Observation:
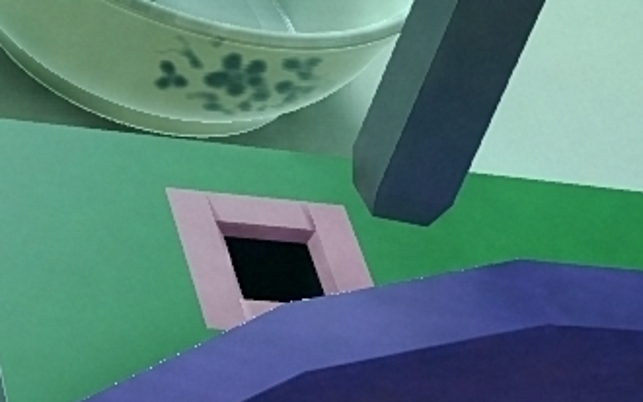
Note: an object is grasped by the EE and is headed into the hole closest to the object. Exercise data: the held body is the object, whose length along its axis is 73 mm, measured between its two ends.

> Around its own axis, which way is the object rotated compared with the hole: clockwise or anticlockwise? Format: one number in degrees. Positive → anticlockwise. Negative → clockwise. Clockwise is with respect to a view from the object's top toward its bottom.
-2

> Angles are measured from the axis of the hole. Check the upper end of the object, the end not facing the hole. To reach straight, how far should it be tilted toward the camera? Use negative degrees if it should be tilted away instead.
12°

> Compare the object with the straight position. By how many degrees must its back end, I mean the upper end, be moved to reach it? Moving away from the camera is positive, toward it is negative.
-12°

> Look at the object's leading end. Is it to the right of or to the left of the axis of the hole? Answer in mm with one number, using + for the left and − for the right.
-9.1

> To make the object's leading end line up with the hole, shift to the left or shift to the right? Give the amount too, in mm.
9.1 mm left

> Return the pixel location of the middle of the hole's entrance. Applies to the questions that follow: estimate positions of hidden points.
x=279, y=263

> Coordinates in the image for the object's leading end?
x=389, y=206

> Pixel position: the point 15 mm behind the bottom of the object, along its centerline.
x=438, y=93

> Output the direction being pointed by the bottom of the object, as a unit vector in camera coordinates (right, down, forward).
[-0.37, 0.78, 0.50]

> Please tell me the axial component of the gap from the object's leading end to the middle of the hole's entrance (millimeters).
13.9

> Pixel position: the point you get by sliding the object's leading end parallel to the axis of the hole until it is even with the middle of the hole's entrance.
x=349, y=291

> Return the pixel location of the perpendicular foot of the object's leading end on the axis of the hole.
x=317, y=176

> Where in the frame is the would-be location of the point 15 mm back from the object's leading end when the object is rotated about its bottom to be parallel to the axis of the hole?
x=437, y=106
